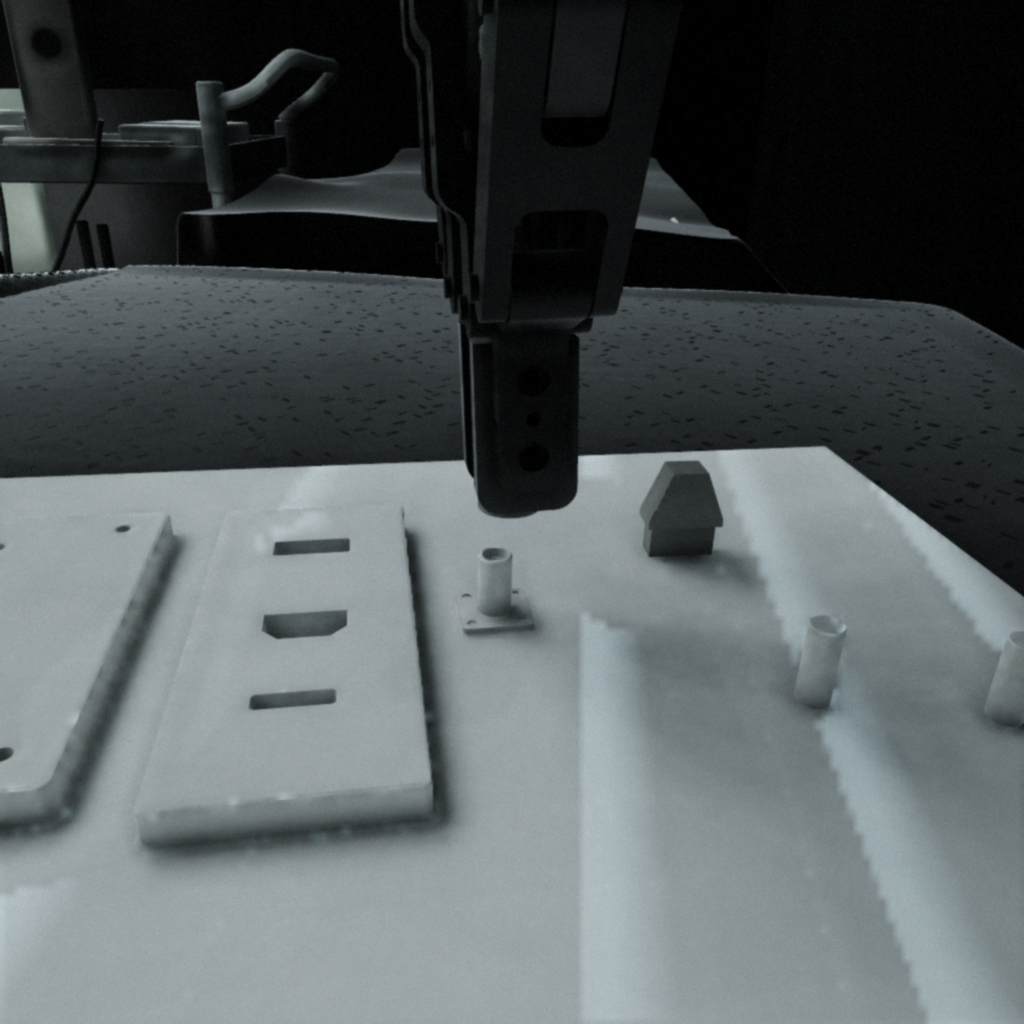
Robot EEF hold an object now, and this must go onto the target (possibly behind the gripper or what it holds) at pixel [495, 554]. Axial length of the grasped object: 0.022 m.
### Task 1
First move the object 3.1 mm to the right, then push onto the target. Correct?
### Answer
No. That move goes the wrong way. Swing the object's top 4 degrees nearer to the camera, pivoting on its leading end. Shift the object 3.1 mm to the left. Then guide it straight on.

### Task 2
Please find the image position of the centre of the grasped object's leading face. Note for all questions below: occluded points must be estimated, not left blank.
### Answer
[509, 507]

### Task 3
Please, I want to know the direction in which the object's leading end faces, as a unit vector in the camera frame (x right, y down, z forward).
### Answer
[-0.01, 0.93, 0.37]

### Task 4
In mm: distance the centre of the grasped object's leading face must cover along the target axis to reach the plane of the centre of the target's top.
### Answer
12.6 mm
